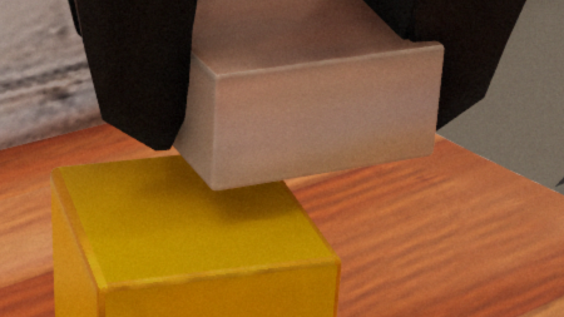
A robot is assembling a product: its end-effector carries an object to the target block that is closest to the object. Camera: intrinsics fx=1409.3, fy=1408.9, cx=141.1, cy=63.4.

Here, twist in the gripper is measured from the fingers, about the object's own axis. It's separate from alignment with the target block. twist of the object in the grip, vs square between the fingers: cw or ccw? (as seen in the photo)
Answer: ccw
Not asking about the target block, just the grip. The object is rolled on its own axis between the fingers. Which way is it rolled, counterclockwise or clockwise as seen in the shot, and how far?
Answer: Counterclockwise, 9°
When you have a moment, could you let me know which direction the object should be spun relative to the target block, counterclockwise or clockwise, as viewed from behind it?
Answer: Clockwise
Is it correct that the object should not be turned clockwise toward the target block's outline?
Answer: No
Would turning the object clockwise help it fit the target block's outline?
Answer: Yes.
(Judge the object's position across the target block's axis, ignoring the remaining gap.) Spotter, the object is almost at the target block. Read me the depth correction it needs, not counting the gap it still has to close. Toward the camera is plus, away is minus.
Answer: +14.8 mm
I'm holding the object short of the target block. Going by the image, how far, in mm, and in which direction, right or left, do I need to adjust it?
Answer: 9.9 mm, left
